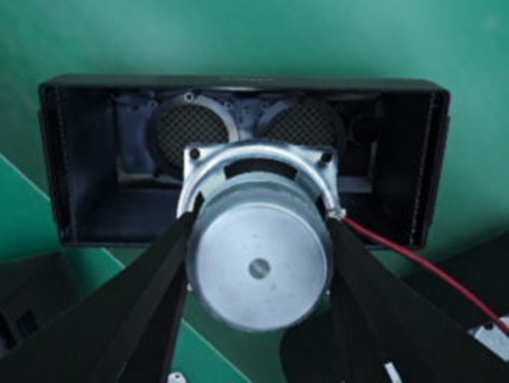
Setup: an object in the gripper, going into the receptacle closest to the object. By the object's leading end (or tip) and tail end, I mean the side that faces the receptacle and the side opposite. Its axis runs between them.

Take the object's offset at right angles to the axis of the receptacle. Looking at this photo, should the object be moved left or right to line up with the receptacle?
It should be moved left.
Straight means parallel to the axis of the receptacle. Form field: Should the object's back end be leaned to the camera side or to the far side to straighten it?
The back end should be leaned 9° to the far side.
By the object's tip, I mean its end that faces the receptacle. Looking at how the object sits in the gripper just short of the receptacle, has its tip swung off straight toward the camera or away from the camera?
Its tip has swung 9° away from the camera.
